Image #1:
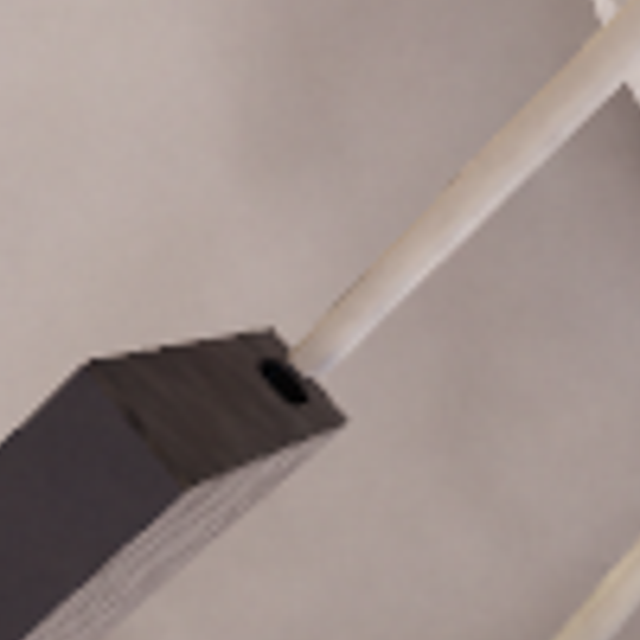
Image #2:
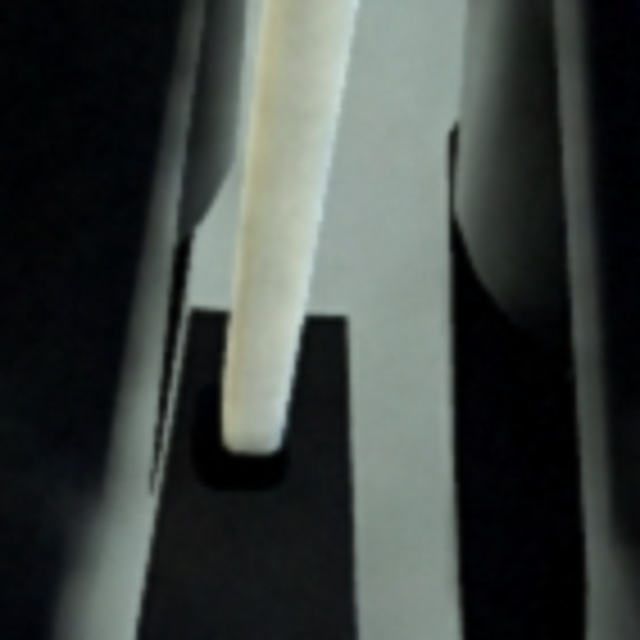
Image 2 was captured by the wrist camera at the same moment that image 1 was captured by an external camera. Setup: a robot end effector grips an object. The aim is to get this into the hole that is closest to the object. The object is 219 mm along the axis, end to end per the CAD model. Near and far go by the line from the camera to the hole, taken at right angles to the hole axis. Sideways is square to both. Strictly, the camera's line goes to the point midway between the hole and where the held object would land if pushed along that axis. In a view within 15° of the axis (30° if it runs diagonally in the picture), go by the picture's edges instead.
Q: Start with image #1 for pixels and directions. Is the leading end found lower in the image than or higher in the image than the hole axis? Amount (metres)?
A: 0.000 m
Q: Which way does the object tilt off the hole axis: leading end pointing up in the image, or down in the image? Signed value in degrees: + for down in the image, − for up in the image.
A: 4
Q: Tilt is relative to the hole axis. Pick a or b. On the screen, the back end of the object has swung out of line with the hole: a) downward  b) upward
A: b
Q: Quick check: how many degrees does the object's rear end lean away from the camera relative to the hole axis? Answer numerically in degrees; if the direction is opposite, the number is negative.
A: -14
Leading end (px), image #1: (309, 363)
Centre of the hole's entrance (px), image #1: (283, 382)
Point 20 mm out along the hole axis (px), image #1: (443, 241)
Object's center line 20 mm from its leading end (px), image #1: (450, 217)
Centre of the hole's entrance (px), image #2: (241, 437)
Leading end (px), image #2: (253, 406)
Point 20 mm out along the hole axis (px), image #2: (276, 195)
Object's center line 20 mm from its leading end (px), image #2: (273, 242)
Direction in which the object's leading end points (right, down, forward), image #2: [-0.06, 0.63, 0.78]
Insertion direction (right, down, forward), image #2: [-0.10, 0.79, 0.60]
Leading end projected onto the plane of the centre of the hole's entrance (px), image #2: (247, 444)
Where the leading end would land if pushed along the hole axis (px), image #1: (284, 385)
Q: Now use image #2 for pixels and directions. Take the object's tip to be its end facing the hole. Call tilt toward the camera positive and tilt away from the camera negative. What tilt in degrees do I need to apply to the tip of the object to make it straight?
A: +14°
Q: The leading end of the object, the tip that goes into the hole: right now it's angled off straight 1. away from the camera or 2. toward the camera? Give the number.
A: 1
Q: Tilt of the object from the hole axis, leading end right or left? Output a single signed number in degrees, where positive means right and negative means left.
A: 1
